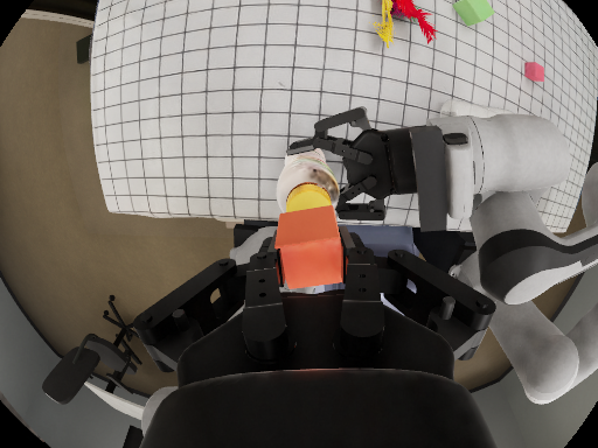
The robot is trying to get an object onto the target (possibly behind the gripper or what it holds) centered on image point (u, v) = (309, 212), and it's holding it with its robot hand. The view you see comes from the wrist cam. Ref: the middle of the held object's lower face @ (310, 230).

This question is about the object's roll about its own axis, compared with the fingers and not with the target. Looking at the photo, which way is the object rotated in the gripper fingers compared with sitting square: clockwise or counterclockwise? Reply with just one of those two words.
counterclockwise

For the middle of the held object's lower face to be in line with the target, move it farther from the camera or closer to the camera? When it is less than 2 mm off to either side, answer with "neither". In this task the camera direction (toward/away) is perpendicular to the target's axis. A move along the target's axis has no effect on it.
Farther

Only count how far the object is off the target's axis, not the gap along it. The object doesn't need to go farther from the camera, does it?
Yes, it does.

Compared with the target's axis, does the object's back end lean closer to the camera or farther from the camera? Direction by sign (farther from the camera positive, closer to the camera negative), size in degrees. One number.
7

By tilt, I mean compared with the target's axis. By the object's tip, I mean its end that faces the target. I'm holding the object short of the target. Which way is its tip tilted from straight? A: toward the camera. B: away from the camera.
A
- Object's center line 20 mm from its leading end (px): (311, 249)
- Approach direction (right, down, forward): [0.01, -0.46, 0.89]
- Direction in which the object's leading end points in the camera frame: [0.01, -0.56, 0.83]
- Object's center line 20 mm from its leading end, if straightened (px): (311, 246)
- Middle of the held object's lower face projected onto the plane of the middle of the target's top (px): (309, 208)
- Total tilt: 7 deg
